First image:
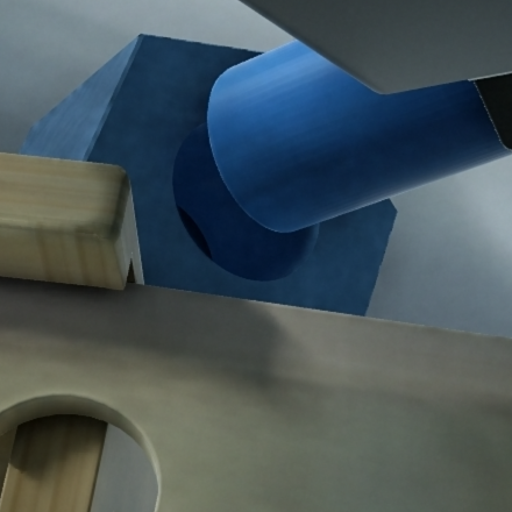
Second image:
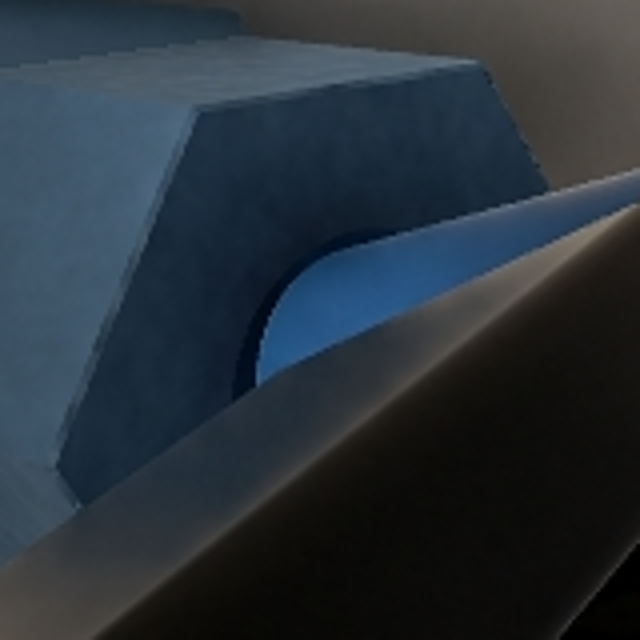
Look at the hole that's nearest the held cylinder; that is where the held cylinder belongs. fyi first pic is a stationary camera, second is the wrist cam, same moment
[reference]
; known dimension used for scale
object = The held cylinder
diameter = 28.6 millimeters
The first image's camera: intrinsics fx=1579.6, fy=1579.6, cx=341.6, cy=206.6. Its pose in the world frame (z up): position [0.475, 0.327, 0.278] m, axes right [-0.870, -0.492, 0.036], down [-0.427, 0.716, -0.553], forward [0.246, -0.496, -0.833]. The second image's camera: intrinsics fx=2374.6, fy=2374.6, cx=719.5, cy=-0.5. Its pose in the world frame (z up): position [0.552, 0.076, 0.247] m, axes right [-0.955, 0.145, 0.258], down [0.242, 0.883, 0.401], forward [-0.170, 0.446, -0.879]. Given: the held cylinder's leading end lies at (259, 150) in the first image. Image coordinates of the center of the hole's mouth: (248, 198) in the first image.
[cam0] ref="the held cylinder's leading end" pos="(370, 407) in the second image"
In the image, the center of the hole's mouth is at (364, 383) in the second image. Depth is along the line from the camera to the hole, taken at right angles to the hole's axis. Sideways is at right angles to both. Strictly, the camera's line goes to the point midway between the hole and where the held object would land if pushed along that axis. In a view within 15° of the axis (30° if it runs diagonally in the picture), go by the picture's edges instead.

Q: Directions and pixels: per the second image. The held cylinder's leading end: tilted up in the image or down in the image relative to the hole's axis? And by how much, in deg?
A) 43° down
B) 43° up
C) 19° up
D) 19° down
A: D
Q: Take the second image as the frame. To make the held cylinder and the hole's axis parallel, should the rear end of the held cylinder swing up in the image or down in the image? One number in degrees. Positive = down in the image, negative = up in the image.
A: 19
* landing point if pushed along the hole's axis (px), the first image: (232, 169)
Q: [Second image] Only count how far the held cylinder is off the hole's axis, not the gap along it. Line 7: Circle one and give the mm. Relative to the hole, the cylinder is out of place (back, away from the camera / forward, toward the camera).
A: Forward, toward the camera, 5.2 mm
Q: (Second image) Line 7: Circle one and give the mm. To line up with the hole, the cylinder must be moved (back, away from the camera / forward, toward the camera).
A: Back, away from the camera, 5.2 mm
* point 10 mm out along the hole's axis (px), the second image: (431, 401)
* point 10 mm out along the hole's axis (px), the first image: (281, 176)
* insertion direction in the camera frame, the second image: [-0.71, -0.05, 0.70]
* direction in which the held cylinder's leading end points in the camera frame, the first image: [-0.82, 0.29, 0.50]
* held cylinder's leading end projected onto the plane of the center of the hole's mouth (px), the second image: (315, 392)
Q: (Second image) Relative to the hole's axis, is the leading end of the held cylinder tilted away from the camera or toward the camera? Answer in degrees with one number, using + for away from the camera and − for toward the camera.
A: -3
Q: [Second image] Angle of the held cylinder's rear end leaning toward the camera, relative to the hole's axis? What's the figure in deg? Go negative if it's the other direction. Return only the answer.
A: -3
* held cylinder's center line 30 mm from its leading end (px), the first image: (413, 91)
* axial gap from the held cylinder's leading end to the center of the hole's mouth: 0.83 cm
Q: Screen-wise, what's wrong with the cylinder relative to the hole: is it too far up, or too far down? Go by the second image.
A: It's too far down on the screen.
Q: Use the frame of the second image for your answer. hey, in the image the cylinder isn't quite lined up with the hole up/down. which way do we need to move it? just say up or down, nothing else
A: up
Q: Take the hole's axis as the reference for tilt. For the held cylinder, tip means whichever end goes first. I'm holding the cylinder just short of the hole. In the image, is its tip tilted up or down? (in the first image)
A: Up
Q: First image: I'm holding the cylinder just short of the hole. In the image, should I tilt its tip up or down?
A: Down
